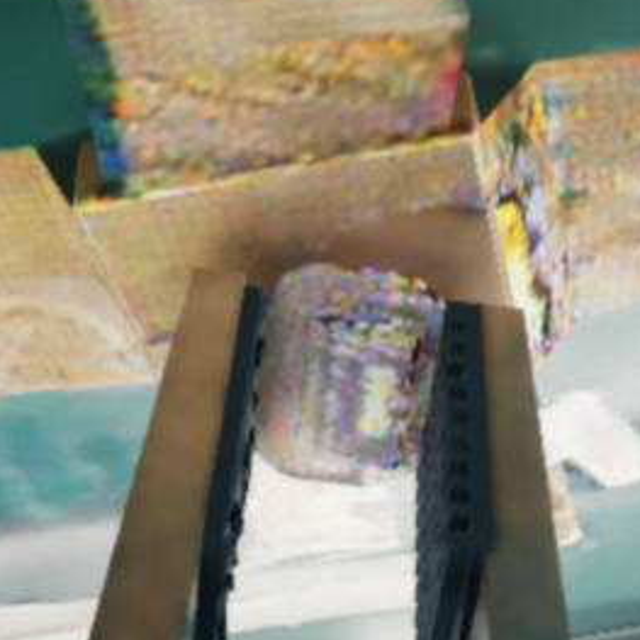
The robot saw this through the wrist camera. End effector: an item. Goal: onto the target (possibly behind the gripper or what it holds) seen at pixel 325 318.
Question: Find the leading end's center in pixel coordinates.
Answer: [348, 378]

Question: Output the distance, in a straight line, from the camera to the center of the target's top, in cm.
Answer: 18.3 cm

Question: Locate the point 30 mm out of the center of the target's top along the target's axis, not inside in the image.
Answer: [332, 520]

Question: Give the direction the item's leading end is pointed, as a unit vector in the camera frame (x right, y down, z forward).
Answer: [-0.06, -0.53, 0.84]

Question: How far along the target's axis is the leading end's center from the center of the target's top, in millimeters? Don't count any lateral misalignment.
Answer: 10.0 mm

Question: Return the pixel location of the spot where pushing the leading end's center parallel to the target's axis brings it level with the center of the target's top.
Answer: [345, 315]

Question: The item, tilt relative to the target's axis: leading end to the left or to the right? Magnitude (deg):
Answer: Right, 3°

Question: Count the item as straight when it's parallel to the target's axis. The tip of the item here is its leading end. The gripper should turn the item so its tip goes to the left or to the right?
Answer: So the tip goes to the left.

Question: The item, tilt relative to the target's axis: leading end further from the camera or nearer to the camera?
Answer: Further
